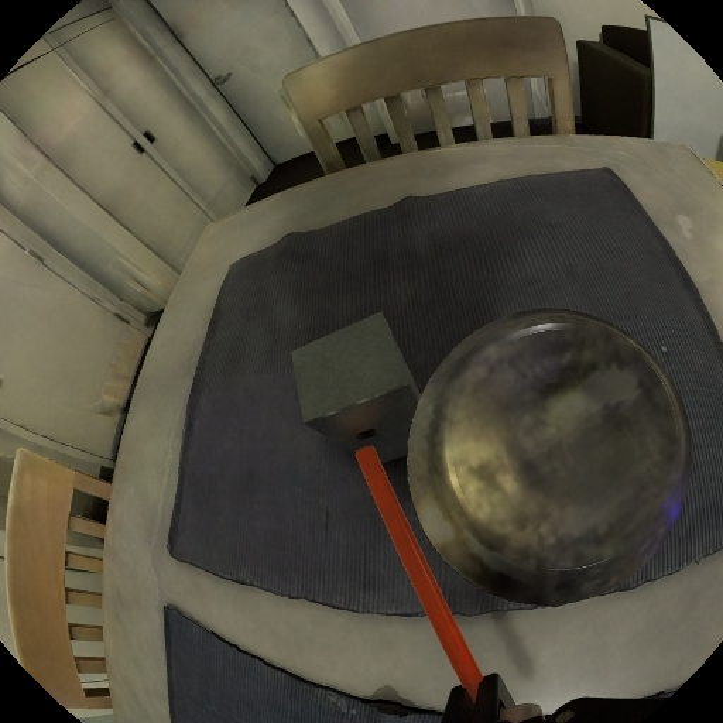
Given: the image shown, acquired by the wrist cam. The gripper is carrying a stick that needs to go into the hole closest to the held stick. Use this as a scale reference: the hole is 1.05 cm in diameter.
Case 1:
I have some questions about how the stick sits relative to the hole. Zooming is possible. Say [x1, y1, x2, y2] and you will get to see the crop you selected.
[280, 390, 430, 540]
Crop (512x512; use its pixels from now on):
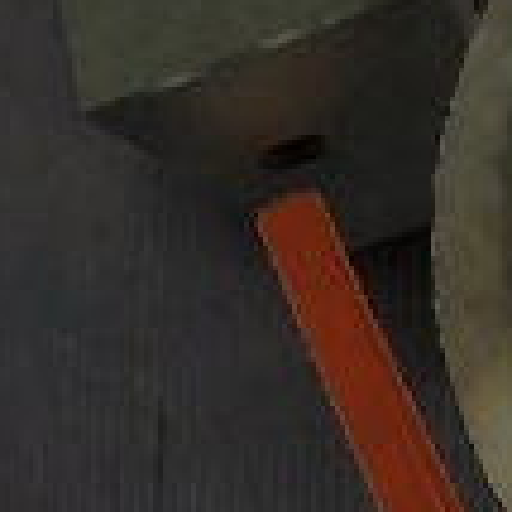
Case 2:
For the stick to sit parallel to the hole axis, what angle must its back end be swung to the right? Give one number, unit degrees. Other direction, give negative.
-7
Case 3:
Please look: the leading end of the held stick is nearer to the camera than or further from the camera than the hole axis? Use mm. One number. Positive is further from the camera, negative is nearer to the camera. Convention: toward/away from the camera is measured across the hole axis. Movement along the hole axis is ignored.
+0.3
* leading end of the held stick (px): (287, 208)
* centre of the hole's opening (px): (293, 153)
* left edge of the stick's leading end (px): (255, 221)
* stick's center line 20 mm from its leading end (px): (352, 358)
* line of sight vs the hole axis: 71°
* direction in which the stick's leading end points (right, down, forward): [-0.37, -0.74, 0.57]
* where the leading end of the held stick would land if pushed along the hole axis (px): (274, 159)
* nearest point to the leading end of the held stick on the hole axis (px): (307, 202)
